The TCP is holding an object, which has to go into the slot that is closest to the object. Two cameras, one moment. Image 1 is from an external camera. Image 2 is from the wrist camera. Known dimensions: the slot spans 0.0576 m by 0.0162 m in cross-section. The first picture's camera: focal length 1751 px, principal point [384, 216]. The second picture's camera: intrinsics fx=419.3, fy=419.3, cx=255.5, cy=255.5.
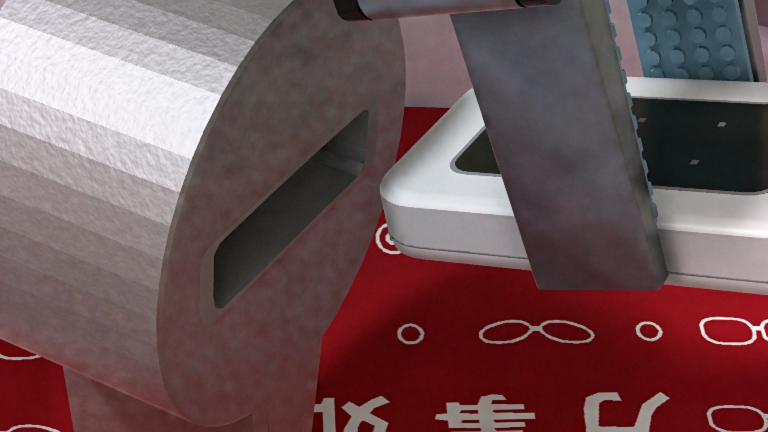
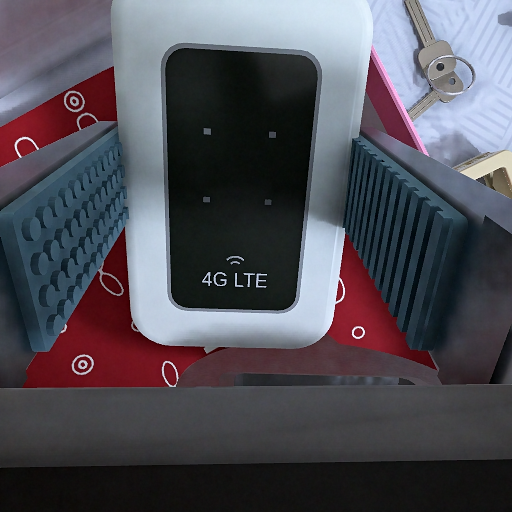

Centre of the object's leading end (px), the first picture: [430, 158]
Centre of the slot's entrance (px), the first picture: [295, 205]
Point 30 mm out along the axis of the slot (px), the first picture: [432, 256]
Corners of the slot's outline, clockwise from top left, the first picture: [213, 247], [369, 103], [365, 168], [213, 317]
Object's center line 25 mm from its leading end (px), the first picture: [542, 166]
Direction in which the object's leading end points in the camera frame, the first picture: [-0.86, -0.08, 0.50]
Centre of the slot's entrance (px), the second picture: [327, 385]
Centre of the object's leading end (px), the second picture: [232, 337]
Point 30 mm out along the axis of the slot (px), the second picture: [334, 289]
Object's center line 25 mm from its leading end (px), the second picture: [235, 260]
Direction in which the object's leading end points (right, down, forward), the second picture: [-0.05, 0.93, 0.38]
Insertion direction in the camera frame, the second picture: [-0.05, 0.99, 0.10]
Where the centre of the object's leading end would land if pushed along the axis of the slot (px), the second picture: [230, 382]
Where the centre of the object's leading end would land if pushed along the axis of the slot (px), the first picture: [369, 136]
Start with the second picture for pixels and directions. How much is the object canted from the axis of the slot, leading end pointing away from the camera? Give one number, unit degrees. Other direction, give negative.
+16
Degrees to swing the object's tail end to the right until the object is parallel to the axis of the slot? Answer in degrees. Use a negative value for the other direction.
-1
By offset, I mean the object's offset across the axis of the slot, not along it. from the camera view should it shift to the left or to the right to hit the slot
to the right
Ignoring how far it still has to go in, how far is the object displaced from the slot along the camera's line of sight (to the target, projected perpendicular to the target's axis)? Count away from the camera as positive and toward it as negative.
-3.3 mm
